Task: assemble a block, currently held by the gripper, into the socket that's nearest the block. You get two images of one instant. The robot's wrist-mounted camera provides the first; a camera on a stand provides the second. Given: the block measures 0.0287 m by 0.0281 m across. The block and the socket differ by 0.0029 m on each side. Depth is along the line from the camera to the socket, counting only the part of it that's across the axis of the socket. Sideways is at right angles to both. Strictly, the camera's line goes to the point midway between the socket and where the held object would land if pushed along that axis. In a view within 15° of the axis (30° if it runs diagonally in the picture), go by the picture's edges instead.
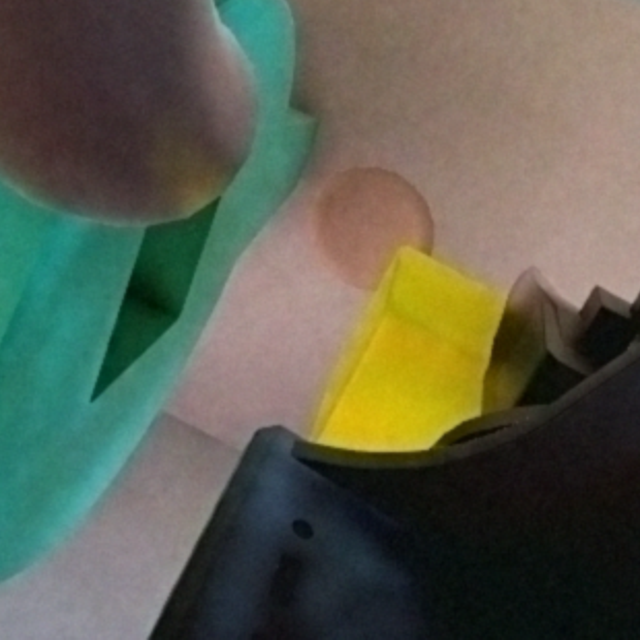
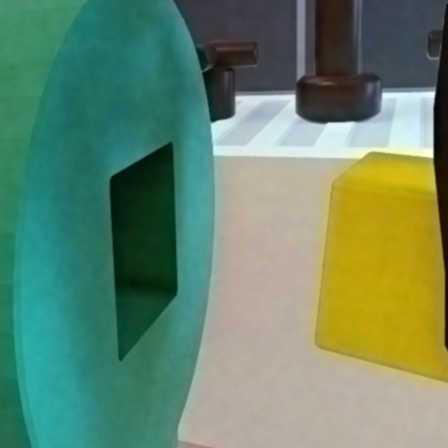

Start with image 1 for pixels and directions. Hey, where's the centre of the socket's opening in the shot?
x=168, y=270

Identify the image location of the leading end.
x=354, y=347

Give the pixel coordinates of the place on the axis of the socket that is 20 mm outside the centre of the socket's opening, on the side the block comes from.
x=274, y=322

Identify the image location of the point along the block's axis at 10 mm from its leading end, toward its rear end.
x=411, y=379

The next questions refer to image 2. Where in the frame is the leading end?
x=341, y=242

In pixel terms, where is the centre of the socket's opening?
x=148, y=243

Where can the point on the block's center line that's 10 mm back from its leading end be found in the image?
x=407, y=254

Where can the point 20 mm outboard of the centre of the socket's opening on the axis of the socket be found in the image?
x=255, y=253

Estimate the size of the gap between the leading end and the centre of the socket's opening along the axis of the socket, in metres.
0.0335

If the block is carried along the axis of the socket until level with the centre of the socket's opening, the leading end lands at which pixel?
x=153, y=227

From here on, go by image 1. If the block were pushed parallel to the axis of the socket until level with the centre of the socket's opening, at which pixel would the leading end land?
x=168, y=257

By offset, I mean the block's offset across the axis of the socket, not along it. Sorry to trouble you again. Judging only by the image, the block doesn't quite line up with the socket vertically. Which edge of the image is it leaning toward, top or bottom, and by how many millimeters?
Top, 1.9 mm

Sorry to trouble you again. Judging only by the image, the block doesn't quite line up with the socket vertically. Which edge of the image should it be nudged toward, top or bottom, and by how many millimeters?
Bottom, 1.9 mm

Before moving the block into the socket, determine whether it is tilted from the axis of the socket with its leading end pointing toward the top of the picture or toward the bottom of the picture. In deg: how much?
3° up

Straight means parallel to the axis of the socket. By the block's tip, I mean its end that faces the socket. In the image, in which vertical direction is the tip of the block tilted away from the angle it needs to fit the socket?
Up

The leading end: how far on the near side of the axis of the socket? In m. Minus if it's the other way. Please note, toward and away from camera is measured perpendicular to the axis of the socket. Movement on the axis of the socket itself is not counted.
+0.0034

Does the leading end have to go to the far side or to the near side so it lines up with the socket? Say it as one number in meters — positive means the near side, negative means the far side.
-0.0034

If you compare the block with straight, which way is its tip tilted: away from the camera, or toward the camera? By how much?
Toward the camera, 7 degrees

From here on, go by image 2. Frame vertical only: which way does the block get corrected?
Toward the bottom

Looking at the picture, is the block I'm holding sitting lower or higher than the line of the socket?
higher
